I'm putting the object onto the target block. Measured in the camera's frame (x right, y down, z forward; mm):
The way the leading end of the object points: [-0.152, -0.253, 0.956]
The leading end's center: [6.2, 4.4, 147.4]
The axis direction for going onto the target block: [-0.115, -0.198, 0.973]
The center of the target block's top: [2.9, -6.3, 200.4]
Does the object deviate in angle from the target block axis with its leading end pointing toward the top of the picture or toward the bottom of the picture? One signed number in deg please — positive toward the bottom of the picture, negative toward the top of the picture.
-3
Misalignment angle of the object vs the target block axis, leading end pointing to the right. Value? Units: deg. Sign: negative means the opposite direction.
-2
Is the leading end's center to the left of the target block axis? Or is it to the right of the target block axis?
Left
